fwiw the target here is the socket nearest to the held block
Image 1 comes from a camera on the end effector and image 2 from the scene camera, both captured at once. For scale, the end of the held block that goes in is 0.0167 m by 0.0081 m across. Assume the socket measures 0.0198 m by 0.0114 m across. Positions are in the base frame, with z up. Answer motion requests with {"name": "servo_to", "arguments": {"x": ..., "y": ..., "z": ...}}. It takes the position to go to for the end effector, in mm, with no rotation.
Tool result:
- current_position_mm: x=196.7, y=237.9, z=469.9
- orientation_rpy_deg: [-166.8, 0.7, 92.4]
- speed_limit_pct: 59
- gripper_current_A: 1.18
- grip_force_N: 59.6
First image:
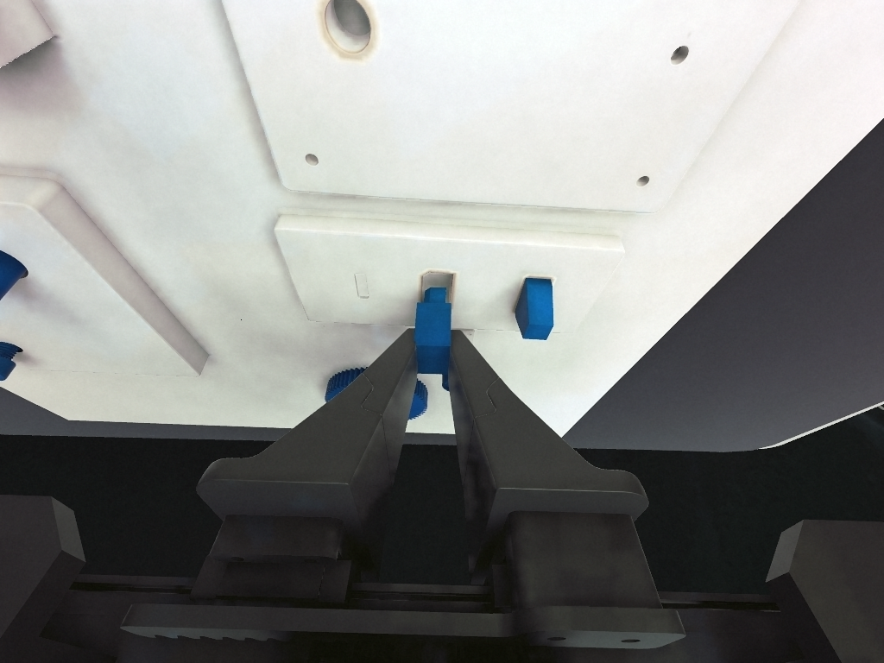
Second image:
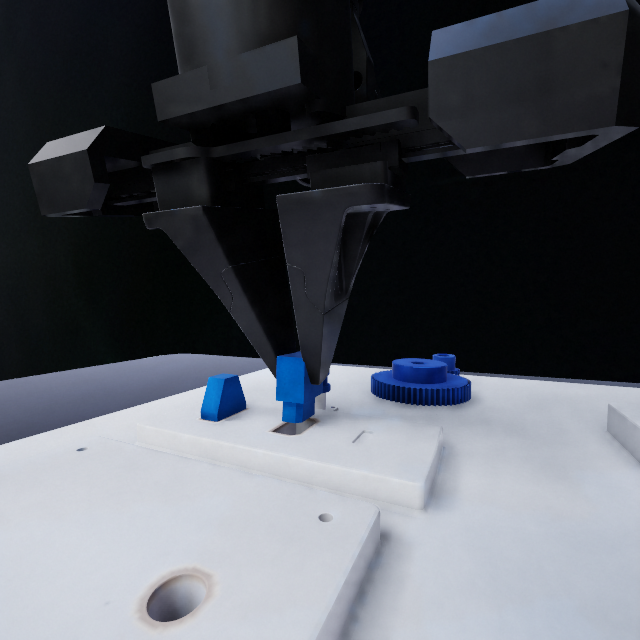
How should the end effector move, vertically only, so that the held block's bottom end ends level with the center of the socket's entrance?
{"name": "servo_to", "arguments": {"x": 196.7, "y": 237.9, "z": 467.4}}
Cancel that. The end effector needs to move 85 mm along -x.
{"name": "servo_to", "arguments": {"x": 111.7, "y": 237.9, "z": 469.9}}
